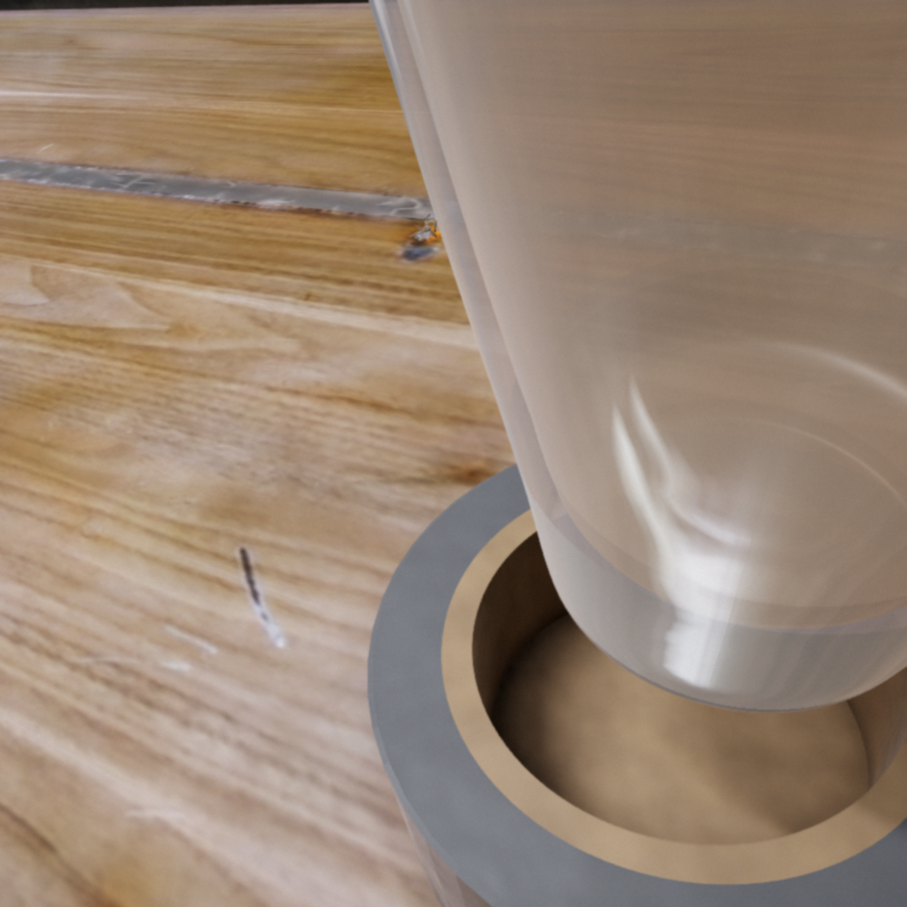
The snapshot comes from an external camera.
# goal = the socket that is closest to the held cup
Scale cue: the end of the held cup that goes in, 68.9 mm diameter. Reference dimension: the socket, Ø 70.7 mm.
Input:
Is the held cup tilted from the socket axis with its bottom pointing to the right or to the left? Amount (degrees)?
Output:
3° left
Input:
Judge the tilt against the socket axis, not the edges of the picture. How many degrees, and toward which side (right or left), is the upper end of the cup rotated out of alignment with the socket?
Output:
3° to the right
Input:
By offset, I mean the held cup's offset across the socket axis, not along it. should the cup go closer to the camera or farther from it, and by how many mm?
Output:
closer to the camera, 8.7 mm
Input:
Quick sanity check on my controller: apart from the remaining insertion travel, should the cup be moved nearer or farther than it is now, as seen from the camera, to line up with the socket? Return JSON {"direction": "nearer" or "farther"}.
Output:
{"direction": "nearer"}
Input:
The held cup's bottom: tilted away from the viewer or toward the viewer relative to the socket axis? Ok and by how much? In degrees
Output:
5° away
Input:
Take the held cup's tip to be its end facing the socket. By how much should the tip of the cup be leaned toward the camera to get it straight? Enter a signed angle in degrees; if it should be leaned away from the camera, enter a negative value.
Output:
5°
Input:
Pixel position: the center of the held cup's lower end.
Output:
(731, 546)
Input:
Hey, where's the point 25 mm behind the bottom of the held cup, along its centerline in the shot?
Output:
(759, 442)
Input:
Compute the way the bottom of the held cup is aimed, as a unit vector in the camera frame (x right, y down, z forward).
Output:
[0.14, 0.62, 0.77]
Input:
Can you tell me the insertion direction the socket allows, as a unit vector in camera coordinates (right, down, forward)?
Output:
[0.17, 0.69, 0.70]
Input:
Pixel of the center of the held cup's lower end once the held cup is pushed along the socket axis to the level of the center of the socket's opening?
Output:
(721, 605)
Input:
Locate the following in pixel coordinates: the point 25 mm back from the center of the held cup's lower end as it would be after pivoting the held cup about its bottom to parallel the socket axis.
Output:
(750, 429)
